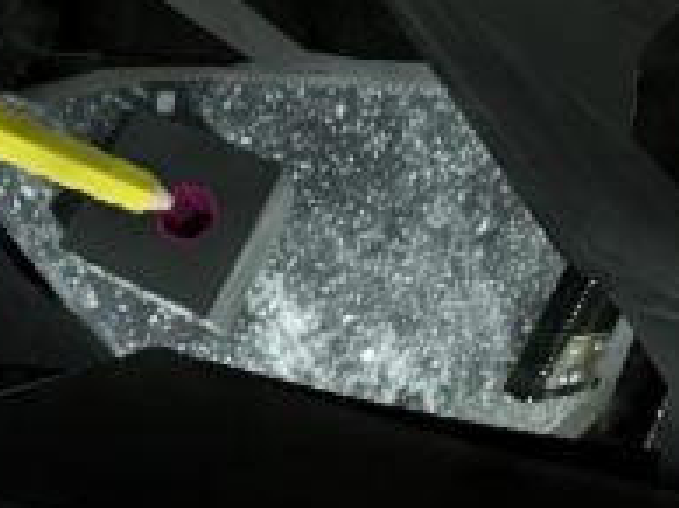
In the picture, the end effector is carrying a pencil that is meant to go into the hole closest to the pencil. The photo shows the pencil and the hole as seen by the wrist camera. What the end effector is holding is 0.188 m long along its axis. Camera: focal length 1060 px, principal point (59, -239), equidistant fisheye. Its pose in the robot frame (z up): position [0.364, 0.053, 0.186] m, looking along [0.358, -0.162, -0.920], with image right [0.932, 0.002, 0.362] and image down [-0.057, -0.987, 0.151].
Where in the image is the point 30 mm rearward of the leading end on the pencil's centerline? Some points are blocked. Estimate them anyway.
(70, 162)
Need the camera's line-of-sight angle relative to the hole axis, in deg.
15 degrees
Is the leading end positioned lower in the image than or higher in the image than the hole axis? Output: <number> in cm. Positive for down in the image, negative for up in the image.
-0.02
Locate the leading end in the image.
(179, 206)
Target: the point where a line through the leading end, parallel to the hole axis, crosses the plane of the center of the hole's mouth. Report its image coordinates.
(184, 213)
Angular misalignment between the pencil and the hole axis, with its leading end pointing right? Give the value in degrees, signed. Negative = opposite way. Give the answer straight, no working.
23
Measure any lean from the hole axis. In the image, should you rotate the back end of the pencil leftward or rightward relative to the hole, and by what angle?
Rightward, 23°
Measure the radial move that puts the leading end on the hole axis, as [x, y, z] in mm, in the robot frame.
[0.3, -0.1, 0.3]
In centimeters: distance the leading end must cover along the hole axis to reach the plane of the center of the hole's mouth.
Can't tell exactly from nearly end-on: about 0.00 to 1.70 cm. A look from the side would settle it.
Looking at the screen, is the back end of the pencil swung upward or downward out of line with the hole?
upward
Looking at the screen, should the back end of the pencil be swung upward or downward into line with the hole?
downward
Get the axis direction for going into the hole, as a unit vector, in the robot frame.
[0.48, -0.70, -0.53]
